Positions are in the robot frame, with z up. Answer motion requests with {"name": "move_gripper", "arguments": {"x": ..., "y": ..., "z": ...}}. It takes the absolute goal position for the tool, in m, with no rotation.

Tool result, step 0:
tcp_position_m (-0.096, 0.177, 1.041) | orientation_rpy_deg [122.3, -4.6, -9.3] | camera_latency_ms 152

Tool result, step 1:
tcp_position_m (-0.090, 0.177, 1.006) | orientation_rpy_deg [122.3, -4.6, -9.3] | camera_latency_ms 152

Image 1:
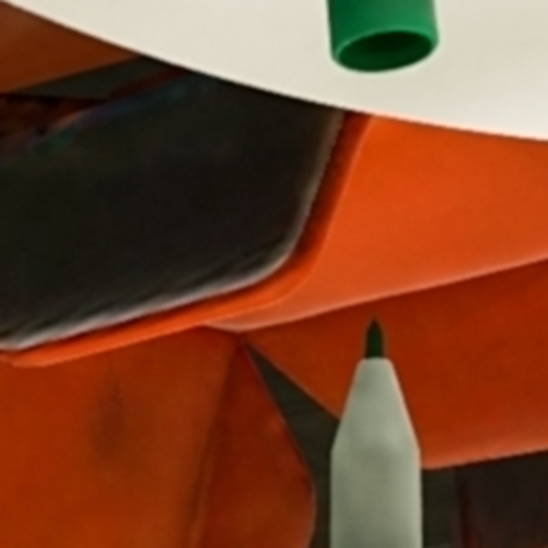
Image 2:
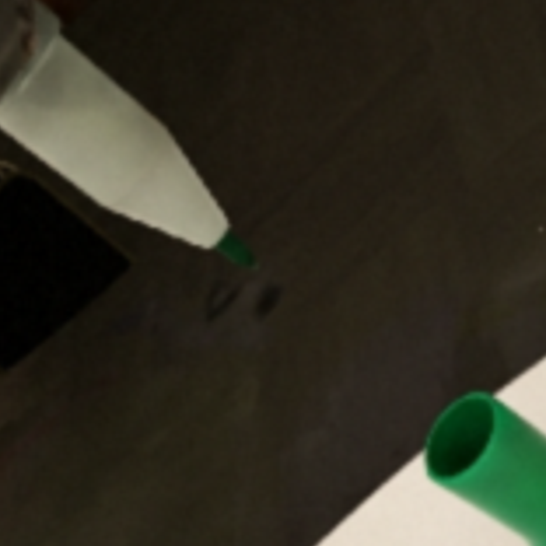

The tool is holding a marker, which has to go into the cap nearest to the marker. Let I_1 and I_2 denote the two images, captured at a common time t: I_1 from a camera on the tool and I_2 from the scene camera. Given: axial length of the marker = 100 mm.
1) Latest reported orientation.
[122.3, -4.6, -9.3]
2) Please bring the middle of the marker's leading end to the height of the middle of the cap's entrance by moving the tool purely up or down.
{"name": "move_gripper", "arguments": {"x": -0.090, "y": 0.177, "z": 0.979}}
